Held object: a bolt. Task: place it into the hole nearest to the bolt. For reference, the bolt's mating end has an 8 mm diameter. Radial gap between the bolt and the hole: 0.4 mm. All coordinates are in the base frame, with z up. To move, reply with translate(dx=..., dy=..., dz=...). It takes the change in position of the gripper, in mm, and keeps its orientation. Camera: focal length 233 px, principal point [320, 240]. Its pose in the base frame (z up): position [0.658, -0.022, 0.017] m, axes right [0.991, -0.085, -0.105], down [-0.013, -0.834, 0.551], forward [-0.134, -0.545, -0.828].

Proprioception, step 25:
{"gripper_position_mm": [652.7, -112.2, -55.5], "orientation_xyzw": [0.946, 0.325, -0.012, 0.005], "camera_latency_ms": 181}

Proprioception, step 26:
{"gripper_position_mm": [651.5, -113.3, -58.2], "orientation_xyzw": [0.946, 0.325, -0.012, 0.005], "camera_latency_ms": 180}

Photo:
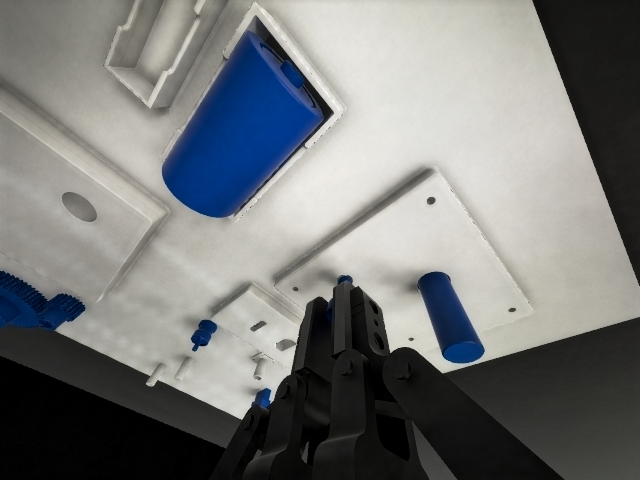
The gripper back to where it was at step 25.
translate(dx=1.2, dy=1.1, dz=2.7)
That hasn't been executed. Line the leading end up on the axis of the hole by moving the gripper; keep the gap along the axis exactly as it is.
translate(dx=-0.2, dy=0.1, dz=0.0)
